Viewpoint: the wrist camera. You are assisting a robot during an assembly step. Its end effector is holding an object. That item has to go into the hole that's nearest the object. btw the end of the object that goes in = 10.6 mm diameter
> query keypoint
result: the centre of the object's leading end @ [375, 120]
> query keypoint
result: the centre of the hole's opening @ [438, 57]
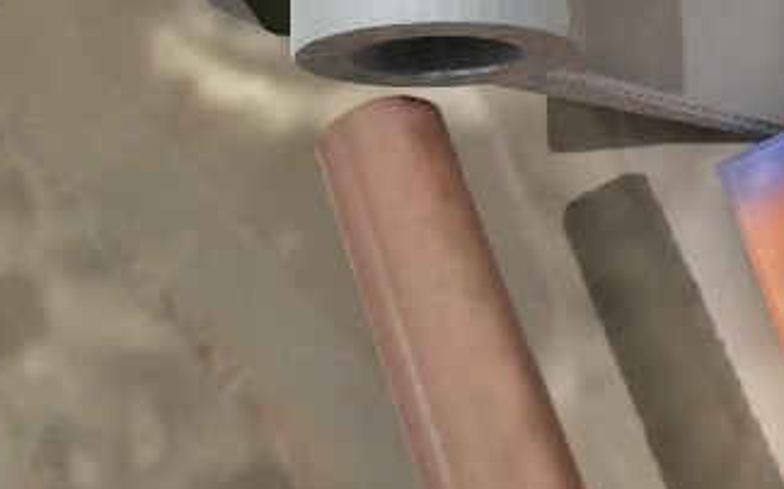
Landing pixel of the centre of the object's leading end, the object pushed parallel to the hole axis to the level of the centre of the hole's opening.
[374, 67]
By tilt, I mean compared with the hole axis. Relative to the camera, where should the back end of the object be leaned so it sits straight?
Away from the camera
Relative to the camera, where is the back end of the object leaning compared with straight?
Toward the camera
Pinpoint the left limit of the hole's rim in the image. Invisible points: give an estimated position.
[349, 58]
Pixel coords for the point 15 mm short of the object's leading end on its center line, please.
[437, 300]
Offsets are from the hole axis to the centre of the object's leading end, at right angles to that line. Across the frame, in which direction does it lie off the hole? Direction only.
left
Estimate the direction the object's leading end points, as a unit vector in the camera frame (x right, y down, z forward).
[-0.36, -0.85, 0.40]
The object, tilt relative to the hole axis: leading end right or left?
Left
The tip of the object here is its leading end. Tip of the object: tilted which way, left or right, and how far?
17° to the left
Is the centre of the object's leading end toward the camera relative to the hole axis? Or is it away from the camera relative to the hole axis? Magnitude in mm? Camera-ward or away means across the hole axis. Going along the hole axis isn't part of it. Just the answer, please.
Away, 3 mm
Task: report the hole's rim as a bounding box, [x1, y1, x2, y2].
[351, 36, 524, 76]
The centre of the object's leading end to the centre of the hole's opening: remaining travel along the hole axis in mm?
4 mm
